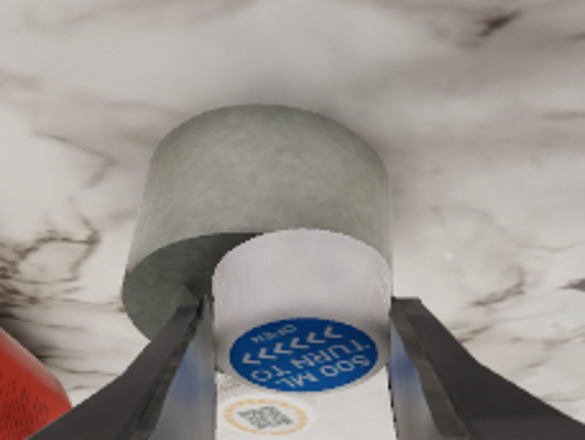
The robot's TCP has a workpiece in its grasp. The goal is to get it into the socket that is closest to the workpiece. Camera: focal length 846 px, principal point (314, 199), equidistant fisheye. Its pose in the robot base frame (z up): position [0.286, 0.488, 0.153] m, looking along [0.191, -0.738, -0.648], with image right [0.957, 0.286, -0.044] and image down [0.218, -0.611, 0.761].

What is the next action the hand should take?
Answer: Swing the workpiece's tail end 4° to the left, pivoting on its leading end. Shift the workpiece 7.9 mm to the left and 15.2 mm further from the camera. Then slide it straight in.

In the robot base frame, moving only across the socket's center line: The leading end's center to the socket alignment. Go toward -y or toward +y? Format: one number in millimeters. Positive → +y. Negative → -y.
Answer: -16.5

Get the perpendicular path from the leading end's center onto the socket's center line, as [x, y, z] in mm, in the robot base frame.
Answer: [-4.5, -16.5, 0.0]

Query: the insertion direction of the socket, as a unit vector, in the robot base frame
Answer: [0.00, 0.00, -1.00]

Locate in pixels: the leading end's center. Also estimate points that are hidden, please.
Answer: (302, 283)

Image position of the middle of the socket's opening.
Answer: (255, 315)

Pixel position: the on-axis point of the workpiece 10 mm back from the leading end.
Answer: (303, 332)

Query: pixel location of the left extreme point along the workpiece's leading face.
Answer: (212, 281)

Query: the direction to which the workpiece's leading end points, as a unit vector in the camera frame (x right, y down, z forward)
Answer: [-0.03, -0.76, 0.65]

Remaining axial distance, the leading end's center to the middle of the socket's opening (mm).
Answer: 2.2 mm

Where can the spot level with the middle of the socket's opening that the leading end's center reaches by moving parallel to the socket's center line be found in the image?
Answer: (302, 273)
